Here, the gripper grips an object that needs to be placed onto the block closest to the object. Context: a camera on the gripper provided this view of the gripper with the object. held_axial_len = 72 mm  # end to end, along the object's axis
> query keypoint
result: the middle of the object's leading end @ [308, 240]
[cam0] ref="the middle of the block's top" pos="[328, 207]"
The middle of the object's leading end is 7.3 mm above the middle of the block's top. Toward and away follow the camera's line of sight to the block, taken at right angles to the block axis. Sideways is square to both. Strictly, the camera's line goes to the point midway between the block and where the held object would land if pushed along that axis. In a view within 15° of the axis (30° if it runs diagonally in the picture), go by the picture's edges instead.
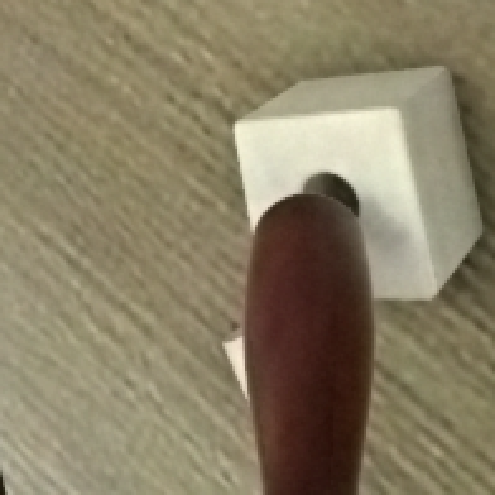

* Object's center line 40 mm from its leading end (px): [318, 455]
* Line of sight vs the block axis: 30°
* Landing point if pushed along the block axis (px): [326, 223]
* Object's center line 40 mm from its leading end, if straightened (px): [180, 358]
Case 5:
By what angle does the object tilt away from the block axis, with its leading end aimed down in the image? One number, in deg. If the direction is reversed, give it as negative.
-28
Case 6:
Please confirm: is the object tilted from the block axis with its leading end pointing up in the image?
Yes
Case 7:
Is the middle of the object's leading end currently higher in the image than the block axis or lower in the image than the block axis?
Lower
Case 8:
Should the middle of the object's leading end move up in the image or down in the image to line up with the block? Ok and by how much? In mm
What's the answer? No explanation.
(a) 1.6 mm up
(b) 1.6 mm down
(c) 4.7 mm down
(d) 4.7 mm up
a
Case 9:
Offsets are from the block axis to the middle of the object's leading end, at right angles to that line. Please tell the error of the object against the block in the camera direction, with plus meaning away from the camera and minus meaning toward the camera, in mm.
+2.0 mm
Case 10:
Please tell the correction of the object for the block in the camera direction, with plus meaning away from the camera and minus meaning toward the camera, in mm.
-2.0 mm
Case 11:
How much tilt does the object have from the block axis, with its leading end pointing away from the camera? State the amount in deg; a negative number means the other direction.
7
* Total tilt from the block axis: 29°
